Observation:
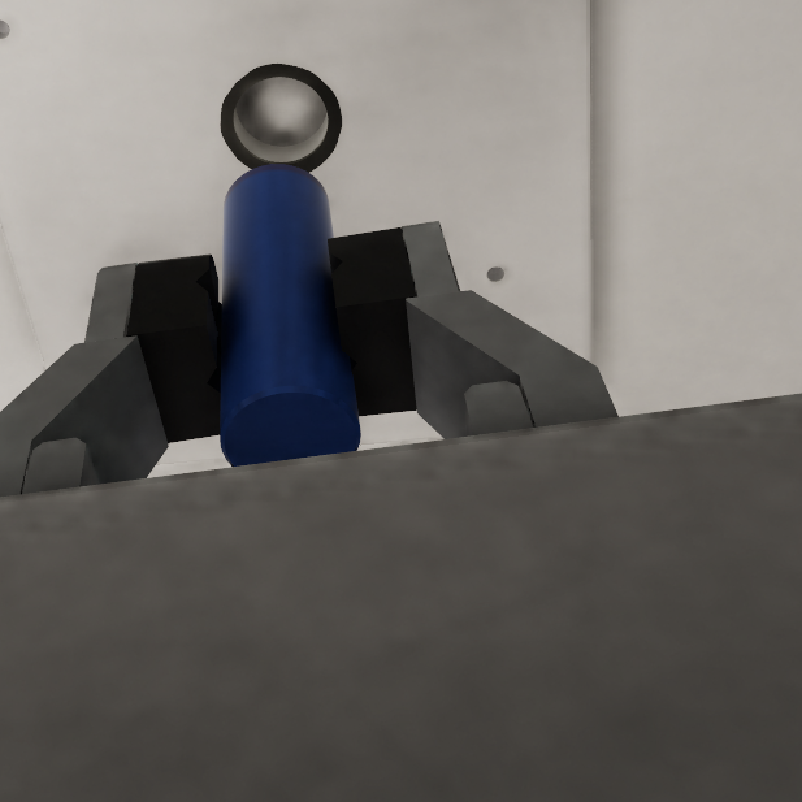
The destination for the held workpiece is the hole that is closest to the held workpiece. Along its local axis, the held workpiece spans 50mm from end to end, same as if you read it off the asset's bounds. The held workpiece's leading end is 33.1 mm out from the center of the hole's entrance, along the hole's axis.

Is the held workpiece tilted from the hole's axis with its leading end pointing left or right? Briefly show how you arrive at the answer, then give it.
Leading end at (276,207)
30 mm back along its center line: (283,332)
If it were straight, that would be at (270,318)
The difference has a component of 14.3 px right
At about 7.74 px/mm, that's 14.3 / 7.74 = 1.8 mm
Its back end leans asin(1.8 / 30) = 3° that way, so its leading end points left
Answer: Left
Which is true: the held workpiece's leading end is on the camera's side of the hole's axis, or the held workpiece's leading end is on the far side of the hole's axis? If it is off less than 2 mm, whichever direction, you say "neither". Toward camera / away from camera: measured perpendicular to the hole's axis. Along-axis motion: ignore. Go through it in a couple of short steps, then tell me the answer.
Leading end at (276,207), hole at (280,121)
Gap along the axis ≈ 33.1 mm
Pushed straight in, it lands at (281,120)
Its miss has a component of 1.0 px towards the camera
Scale that way ≈ 5.11 px/mm
Offset = 1.0 / 5.11 = 0.2 mm
Answer: neither
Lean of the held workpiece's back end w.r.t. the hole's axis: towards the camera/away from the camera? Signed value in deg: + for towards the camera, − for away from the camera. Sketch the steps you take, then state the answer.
If it were straight, the held workpiece would be seen about 28° from end-on
It's seen about 33° from end-on
Its back end leans 33 - 28 = 5° away from the camera, so its leading end points towards the camera
Answer: -5
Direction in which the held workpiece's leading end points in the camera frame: [-0.04, -0.56, 0.83]
